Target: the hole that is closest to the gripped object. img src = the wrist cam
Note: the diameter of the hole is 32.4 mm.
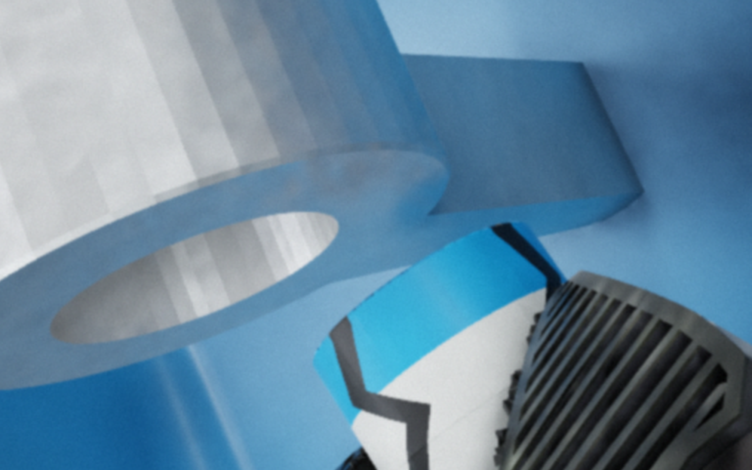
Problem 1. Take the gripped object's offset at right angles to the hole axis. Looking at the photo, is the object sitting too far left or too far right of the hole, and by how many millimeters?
Too far right, 21.2 mm
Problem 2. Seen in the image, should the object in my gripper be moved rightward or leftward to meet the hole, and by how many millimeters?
Leftward, 21.2 mm
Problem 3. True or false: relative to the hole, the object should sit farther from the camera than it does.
True
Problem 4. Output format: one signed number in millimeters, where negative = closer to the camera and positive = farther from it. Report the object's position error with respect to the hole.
-2.0
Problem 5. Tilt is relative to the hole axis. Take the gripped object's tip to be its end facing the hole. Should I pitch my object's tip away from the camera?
No.
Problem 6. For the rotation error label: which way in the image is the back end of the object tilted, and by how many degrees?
Right, 10°
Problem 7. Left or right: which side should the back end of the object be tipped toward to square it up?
Left
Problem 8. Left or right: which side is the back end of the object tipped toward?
Right
